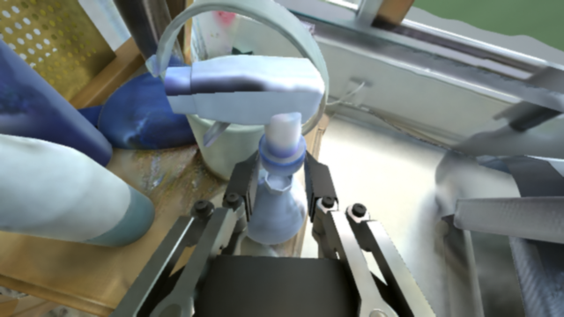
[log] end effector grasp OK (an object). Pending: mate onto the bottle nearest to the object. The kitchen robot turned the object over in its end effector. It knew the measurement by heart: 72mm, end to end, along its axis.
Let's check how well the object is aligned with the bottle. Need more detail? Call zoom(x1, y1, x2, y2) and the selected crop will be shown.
zoom(200, 20, 380, 200)
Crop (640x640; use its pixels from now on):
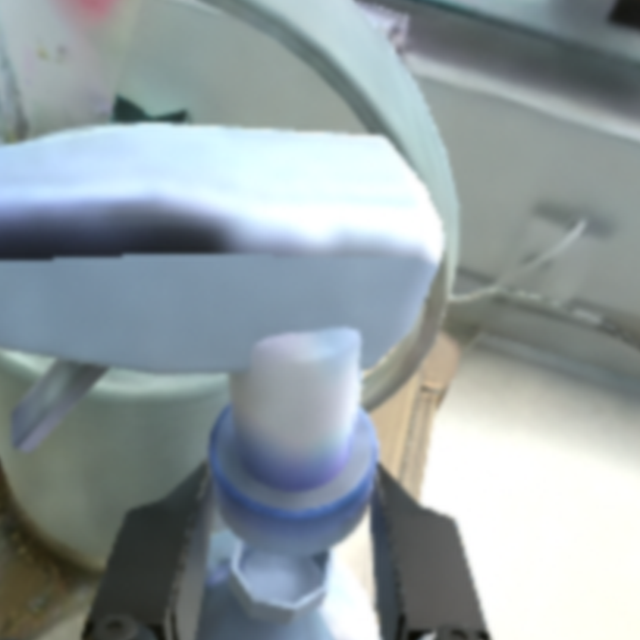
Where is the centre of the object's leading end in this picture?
(292, 486)
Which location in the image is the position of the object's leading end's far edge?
(310, 425)
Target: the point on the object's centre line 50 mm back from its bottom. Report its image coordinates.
(296, 307)
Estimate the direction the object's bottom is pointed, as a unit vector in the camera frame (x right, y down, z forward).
[-0.01, 0.52, 0.86]
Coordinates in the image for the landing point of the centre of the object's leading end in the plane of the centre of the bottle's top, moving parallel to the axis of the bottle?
(273, 558)
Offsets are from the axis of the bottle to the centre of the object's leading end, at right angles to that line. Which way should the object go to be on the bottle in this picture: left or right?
right
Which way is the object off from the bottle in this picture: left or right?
left
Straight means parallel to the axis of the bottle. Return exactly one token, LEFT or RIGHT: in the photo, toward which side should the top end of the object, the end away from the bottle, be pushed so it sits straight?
RIGHT
